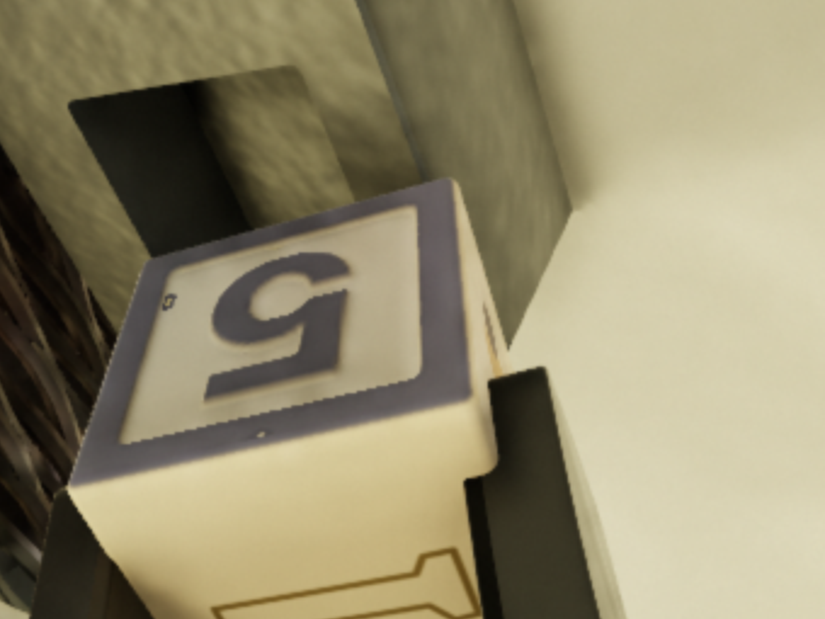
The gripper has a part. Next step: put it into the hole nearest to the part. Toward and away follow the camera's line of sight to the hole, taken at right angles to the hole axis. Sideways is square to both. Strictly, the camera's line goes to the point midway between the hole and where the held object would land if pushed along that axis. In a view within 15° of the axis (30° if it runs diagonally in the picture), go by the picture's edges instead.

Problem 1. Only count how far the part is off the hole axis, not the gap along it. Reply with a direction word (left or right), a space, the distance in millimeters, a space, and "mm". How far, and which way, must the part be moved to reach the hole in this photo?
left 17 mm
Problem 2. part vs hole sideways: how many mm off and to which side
17 mm, right
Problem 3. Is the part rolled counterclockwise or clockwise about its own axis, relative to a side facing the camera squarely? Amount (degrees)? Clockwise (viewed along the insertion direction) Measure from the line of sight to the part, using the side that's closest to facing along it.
Counterclockwise, 20 degrees
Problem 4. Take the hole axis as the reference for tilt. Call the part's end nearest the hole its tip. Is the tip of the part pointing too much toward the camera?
No
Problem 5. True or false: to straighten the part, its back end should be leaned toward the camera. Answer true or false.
false
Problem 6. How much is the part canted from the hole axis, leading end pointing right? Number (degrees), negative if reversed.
-15
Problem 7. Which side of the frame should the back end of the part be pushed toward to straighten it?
Left
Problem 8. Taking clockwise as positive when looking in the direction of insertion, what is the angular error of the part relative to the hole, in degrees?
2°
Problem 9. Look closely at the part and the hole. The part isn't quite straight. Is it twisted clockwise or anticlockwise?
clockwise
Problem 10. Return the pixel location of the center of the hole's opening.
[233, 211]
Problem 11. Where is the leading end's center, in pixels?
[343, 345]
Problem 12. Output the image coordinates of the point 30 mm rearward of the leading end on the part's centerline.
[332, 587]
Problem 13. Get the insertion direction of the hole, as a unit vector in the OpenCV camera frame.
[0.44, -0.65, 0.62]
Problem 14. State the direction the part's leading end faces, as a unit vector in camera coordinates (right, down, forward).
[0.07, -0.58, 0.81]
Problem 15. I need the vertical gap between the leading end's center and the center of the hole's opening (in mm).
11 mm
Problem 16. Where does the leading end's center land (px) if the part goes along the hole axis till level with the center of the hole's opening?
[387, 273]
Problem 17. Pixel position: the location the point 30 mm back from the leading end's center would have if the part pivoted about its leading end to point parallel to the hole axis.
[191, 595]
